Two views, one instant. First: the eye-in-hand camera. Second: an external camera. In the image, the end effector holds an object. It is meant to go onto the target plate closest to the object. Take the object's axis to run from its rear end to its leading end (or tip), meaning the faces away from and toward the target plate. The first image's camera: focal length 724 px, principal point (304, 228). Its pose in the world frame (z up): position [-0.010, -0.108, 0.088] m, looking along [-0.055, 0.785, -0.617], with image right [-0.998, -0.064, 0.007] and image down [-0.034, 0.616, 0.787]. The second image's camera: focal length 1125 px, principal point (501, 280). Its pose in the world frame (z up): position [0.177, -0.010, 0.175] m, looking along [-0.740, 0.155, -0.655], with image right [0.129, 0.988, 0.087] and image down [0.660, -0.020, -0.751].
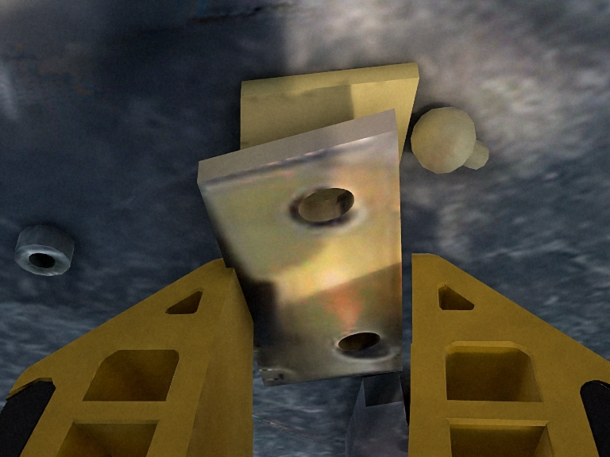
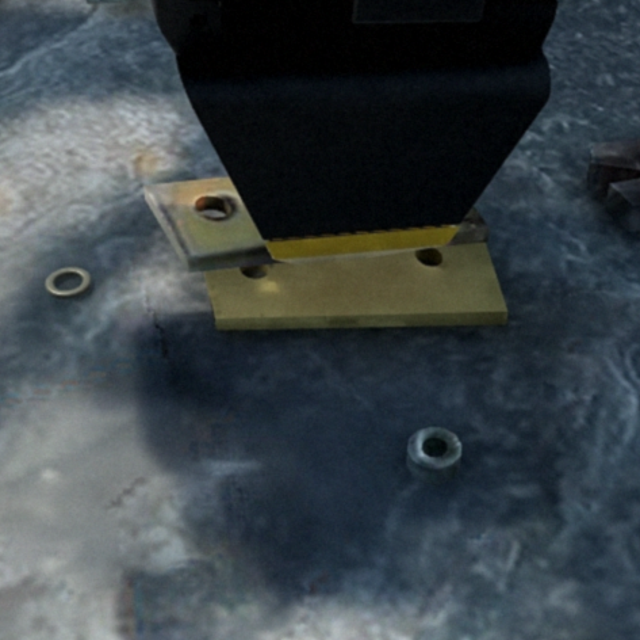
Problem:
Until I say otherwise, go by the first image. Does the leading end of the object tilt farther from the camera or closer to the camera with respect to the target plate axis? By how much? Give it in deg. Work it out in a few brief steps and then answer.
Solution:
If it were straight, the object would be seen about 55° from end-on
It's seen about 57° from end-on
Its rear end leans 57 - 55 = 2° farther from the camera, so its leading end points closer to the camera
Final answer: 2° closer
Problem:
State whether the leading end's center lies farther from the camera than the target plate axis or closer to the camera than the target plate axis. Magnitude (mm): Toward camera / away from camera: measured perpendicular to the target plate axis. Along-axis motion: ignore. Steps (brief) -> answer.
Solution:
The first image: leading end at (315, 271), target plate at (311, 222)
The second image: leading end at (317, 220), target plate at (350, 274)
Let g be the gap along the axis, d the offset away from the first image's camera, and s the offset to the right in the first image
s ≈ 0.5 mm
In the first image it looks 7.9 mm out along the axis: 0.78 g + 0.62 d = 7.9
In the second image it looks -7.2 mm across the axis (right is positive): 0.99 d - 0.11 s = -7.2
Solving: g = 15.9 mm, d = -7.2 mm
Final answer: 7.2 mm closer
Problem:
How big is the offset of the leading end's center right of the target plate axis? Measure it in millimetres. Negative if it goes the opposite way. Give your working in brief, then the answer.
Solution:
Leading end at (315, 271), target plate at (311, 222)
Gap along the axis ≈ 15.9 mm
Pushed straight on, it lands at (314, 197)
Its miss has a component of 2.8 px right
Scale that way ≈ 5.54 px/mm
Offset = 2.8 / 5.54 = 0.5 mm
Final answer: 0.5
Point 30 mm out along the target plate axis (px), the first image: (314, 370)
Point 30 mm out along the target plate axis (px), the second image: (350, 166)
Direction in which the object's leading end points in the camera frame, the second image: [-0.11, 0.75, 0.65]
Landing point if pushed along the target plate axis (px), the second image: (318, 275)
